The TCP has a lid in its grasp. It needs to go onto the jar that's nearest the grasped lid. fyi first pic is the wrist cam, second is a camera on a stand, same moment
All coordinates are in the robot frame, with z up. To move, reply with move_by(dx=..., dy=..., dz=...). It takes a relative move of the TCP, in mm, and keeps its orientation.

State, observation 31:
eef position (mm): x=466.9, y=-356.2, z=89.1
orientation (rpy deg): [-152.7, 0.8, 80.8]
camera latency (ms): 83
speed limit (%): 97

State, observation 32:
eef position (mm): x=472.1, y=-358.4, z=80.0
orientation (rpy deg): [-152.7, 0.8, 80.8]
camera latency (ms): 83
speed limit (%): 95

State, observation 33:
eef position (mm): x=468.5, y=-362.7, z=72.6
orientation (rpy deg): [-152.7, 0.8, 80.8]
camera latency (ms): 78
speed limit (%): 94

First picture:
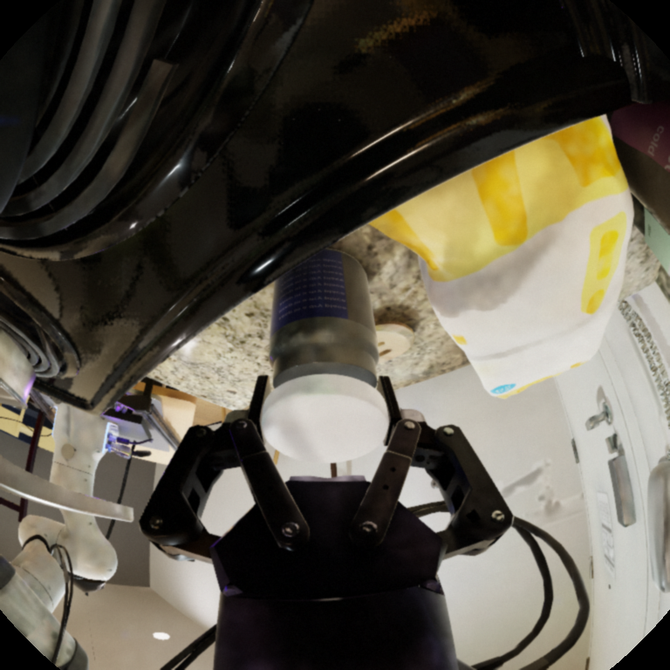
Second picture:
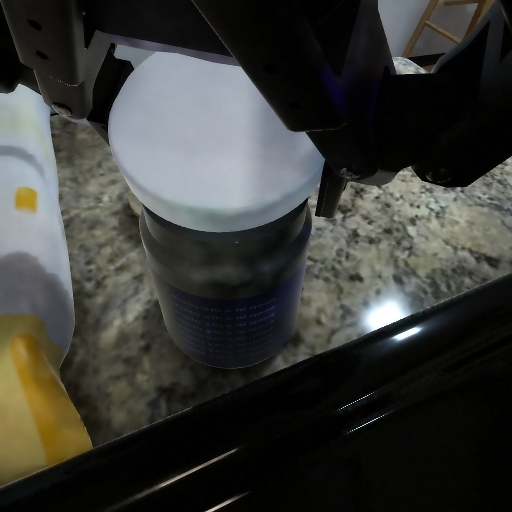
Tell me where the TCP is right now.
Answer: x=468.5, y=-362.7, z=72.6
